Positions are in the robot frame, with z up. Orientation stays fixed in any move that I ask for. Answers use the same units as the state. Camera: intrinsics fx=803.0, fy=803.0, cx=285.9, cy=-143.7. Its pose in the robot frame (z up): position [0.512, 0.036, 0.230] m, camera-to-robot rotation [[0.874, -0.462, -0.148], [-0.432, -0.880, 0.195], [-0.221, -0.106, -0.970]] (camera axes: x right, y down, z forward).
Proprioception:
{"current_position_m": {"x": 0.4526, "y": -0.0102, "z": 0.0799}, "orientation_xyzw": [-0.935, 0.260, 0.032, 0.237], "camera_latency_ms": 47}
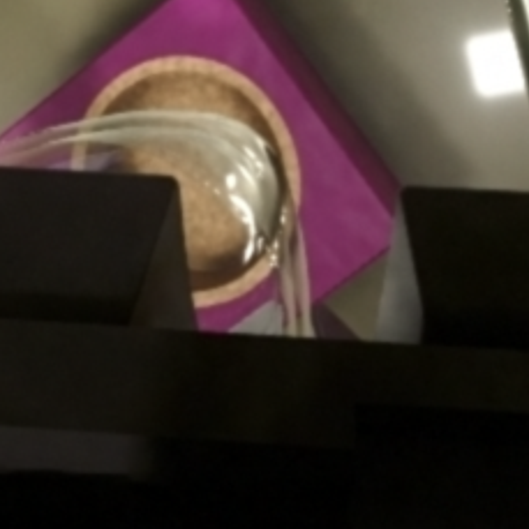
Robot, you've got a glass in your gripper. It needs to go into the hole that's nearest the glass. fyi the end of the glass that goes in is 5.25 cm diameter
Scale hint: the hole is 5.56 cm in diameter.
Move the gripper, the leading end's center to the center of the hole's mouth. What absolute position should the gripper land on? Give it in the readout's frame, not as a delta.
{"x": 0.4487, "y": -0.0034, "z": 0.0788}
